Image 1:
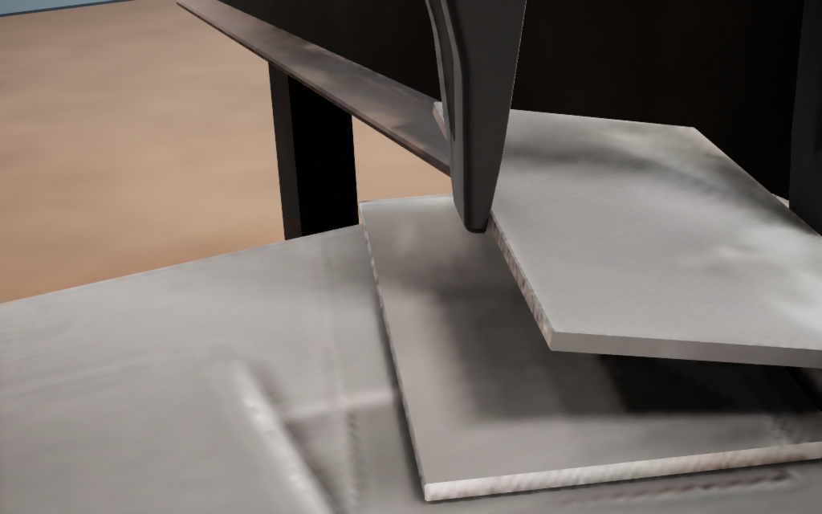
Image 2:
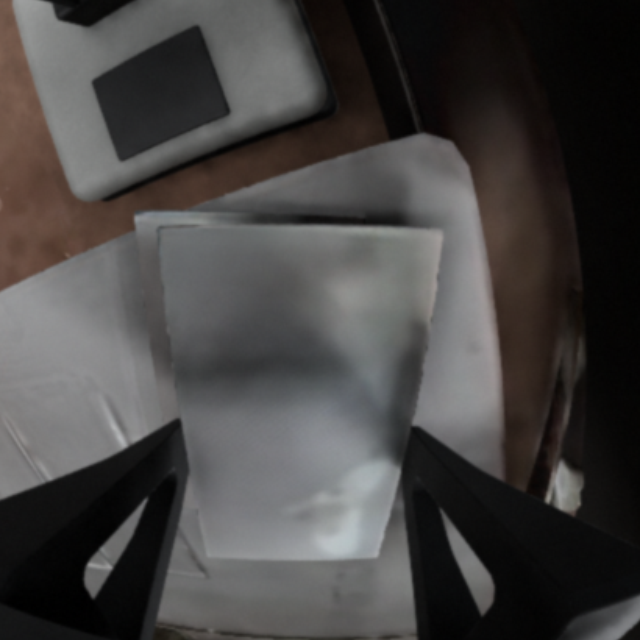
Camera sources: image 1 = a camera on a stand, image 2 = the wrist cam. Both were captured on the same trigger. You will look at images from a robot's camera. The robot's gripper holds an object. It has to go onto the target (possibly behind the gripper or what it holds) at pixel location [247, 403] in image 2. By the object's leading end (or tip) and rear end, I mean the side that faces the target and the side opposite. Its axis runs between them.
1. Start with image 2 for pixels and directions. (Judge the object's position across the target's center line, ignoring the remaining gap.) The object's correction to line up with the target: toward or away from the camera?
Away

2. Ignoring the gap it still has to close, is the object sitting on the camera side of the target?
Yes

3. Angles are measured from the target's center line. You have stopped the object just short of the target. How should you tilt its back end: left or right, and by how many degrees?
Left, 10°

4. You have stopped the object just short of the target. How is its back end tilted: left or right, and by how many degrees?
Right, 10°

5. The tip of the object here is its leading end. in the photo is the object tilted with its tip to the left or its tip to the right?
left

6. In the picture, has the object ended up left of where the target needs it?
No

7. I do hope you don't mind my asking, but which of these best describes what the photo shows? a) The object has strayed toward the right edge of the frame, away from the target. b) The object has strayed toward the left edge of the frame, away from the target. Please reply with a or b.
a
